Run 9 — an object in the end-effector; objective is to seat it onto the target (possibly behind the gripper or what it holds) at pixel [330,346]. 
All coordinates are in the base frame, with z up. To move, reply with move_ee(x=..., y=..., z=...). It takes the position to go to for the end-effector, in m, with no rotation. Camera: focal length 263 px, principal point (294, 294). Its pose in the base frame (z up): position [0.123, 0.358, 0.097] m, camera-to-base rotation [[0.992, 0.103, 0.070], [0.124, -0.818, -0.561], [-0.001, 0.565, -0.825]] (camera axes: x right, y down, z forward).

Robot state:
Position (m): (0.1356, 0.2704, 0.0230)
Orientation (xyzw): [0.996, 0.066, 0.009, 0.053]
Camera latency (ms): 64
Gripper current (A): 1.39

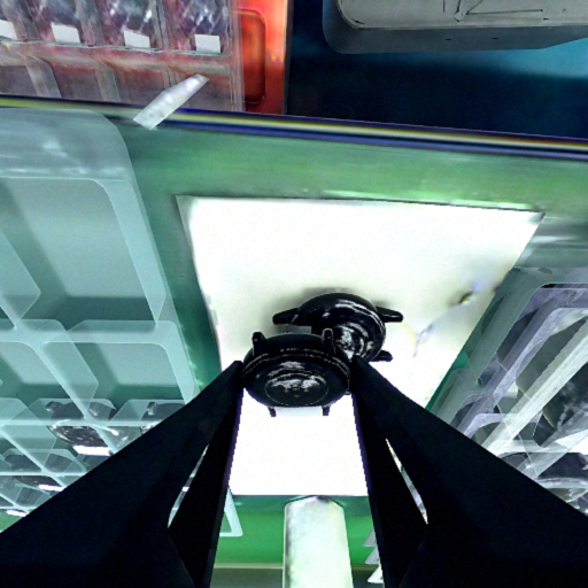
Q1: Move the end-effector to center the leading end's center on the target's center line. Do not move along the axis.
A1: move_ee(x=0.1497, y=0.2771, z=0.0230)

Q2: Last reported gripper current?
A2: 1.39 A
